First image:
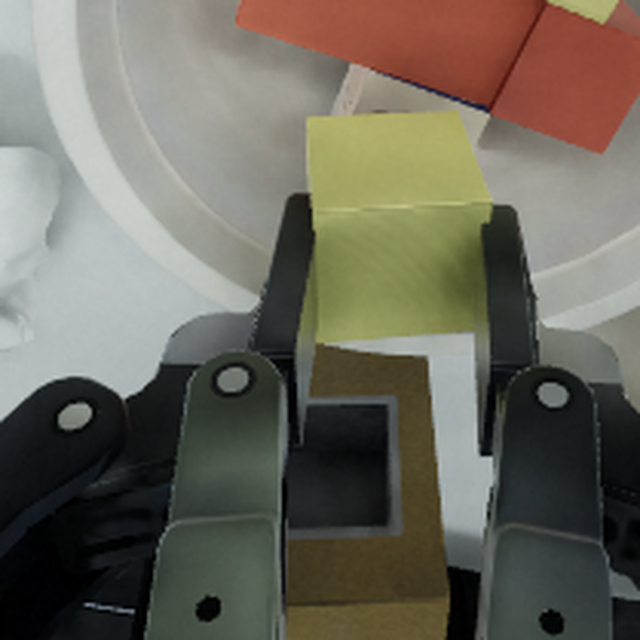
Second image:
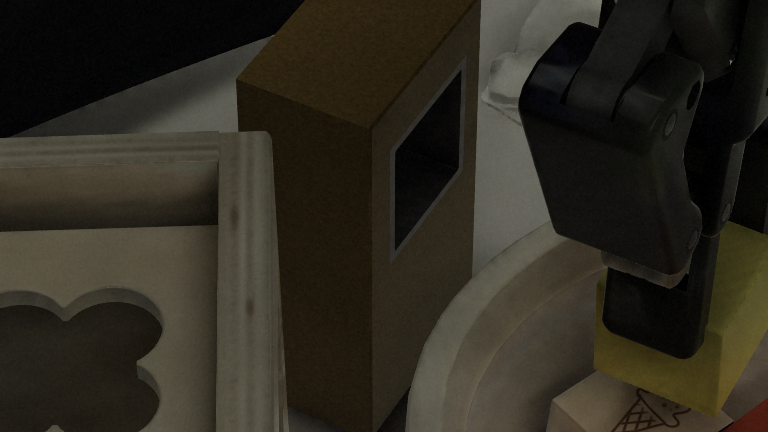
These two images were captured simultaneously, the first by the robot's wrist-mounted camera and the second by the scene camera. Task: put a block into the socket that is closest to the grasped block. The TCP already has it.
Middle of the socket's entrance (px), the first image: [320, 462]
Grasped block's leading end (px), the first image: [388, 281]
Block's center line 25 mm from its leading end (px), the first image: [392, 178]
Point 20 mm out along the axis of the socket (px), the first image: [319, 404]
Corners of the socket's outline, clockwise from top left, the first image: [258, 406], [387, 403], [391, 526], [242, 530]
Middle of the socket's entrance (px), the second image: [428, 160]
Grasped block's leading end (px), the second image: [623, 280]
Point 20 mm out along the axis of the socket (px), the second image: [505, 189]
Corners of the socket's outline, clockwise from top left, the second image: [461, 68], [458, 168], [394, 251], [395, 151]
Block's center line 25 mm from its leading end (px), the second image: [727, 321]
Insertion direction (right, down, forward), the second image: [-0.88, -0.34, 0.34]
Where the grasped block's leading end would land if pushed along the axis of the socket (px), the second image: [399, 194]
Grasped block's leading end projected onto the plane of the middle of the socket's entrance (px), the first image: [380, 464]
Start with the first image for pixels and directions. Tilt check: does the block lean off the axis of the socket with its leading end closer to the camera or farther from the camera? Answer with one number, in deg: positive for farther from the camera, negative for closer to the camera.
0
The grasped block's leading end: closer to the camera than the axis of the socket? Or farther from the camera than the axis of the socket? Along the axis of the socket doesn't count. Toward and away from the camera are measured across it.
Closer
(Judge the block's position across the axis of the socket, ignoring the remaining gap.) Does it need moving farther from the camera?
Yes.
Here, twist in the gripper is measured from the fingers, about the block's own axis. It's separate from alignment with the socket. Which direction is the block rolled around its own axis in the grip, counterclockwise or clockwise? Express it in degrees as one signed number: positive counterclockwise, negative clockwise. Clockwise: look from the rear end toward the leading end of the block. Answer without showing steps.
10
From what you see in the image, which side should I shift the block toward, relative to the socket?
The left
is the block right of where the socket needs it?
yes
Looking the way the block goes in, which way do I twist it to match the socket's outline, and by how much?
Clockwise, 5°
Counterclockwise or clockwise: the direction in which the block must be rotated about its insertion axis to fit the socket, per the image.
clockwise
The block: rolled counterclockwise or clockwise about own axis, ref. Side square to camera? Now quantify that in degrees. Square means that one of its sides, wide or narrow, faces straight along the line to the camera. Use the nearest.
Counterclockwise, 9°
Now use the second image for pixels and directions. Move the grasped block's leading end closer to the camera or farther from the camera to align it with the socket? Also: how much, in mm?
Farther, 10.1 mm
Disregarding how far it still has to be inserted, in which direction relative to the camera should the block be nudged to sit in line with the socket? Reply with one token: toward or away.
away
